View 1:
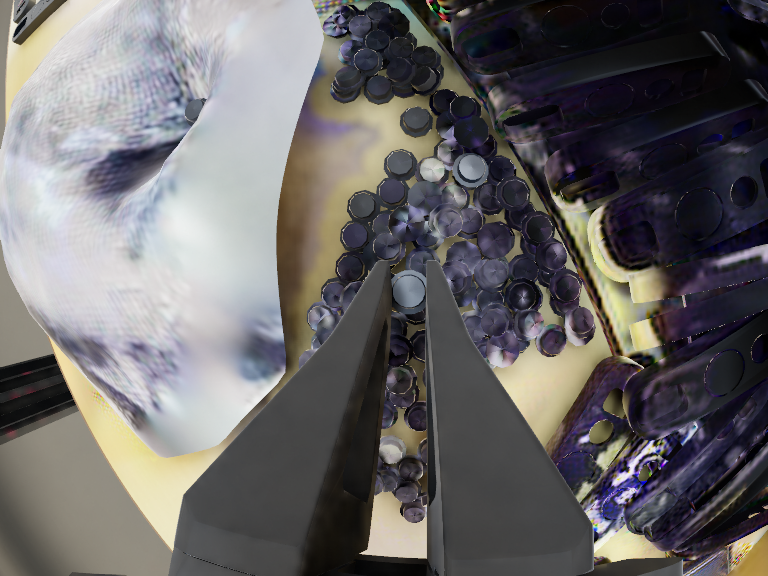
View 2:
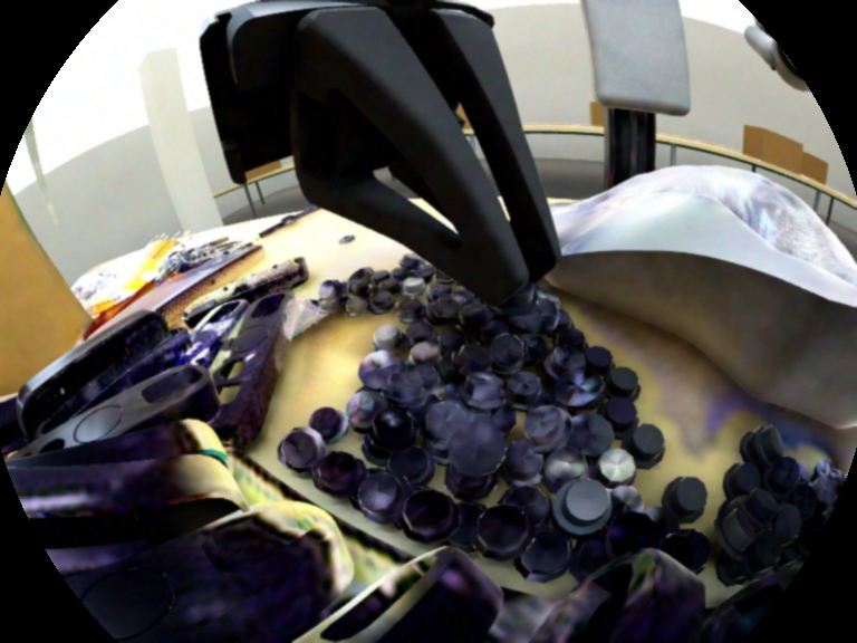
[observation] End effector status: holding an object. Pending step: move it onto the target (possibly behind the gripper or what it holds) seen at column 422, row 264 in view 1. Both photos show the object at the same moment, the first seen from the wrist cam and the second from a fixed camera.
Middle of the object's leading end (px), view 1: (409, 292)
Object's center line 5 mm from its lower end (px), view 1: (408, 291)
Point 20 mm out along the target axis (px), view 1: (422, 264)
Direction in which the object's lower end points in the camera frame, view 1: [0.10, 0.07, 0.99]
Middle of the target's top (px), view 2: (523, 382)
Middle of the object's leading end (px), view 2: (512, 299)
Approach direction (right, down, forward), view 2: [0.16, 0.80, 0.58]
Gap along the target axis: 0.0219 m
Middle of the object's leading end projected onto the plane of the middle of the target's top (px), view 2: (511, 360)
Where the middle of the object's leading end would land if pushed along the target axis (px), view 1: (411, 287)
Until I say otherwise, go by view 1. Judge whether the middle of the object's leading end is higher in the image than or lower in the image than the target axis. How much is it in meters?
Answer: Lower, 0.0085 m
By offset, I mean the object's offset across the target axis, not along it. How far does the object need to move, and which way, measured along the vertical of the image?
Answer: 8.5 mm toward the top
